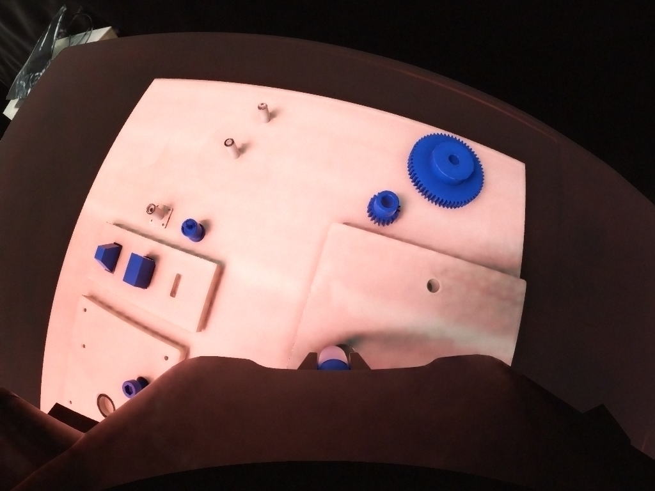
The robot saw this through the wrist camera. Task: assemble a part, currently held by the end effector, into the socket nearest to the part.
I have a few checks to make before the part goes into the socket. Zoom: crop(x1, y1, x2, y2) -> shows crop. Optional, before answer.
crop(280, 310, 380, 410)
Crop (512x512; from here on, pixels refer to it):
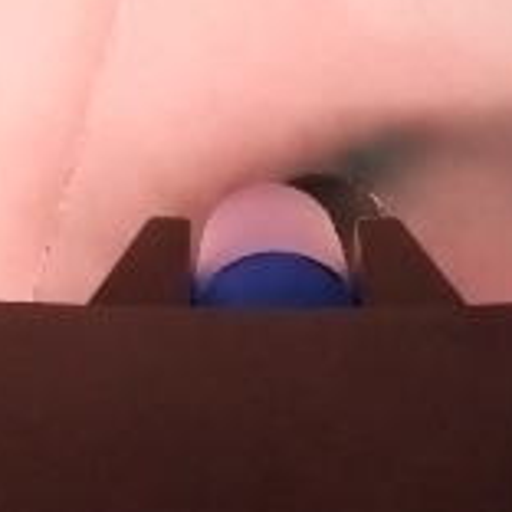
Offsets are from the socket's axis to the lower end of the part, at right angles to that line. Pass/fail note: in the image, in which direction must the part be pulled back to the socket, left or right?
Right
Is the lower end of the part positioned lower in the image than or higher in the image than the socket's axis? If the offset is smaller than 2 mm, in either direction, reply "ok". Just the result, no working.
ok
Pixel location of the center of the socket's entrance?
(319, 244)
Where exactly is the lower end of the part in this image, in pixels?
(269, 248)
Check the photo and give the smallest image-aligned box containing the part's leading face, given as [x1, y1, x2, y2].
[202, 183, 336, 312]
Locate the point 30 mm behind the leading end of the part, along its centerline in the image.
(272, 297)
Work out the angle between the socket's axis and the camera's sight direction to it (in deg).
9°
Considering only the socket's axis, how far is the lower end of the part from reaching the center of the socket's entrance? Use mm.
Hard to tell when looking along the axis: about 0 to 12 mm. A side view would help.
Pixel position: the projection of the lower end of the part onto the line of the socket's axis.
(319, 246)
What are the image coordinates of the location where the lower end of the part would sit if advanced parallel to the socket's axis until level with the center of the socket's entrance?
(269, 246)
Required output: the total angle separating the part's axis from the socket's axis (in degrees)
1°
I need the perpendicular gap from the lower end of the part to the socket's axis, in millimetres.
6 mm
